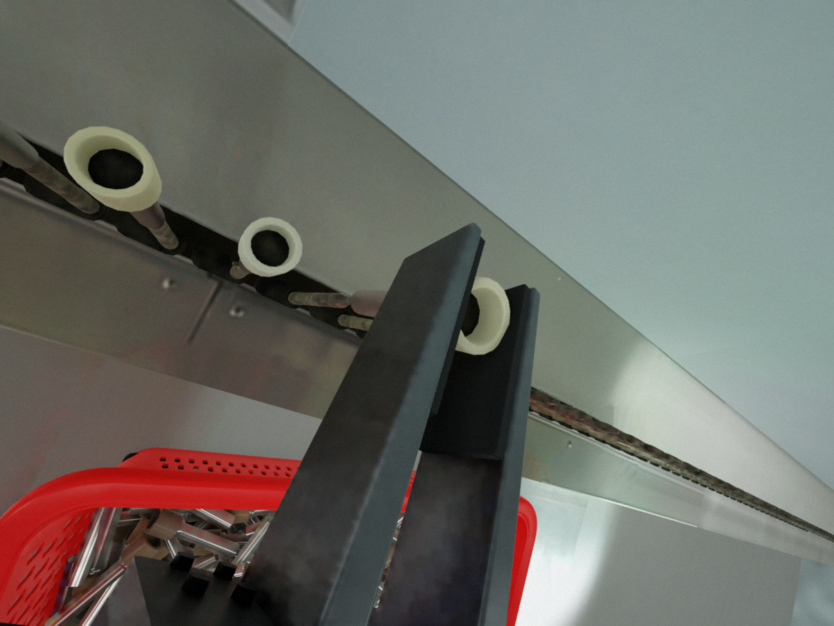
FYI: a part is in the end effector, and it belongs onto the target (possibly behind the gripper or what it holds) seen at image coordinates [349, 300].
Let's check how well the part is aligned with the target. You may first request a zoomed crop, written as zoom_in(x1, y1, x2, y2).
zoom_in(300, 240, 400, 340)
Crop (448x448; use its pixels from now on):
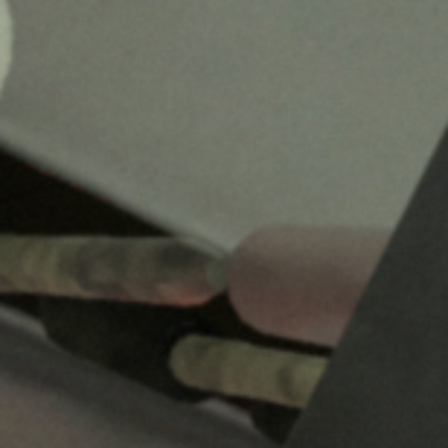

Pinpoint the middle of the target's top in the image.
(220, 273)

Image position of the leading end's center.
(279, 279)

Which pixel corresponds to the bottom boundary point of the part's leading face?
(276, 335)

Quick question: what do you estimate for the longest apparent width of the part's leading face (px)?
113 px

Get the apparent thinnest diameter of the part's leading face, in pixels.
103 px

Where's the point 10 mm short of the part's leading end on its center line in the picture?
(316, 283)

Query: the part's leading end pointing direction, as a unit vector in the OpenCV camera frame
[-0.52, -0.07, 0.85]

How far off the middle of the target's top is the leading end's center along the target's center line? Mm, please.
28.9 mm

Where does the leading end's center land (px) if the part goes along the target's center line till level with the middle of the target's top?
(191, 274)

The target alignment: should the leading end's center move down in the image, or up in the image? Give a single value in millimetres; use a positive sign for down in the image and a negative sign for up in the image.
-0.3

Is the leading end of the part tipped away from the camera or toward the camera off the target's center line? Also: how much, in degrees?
0°

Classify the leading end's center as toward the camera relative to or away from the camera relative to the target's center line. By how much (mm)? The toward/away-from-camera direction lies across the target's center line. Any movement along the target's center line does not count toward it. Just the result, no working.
Toward, 3.8 mm
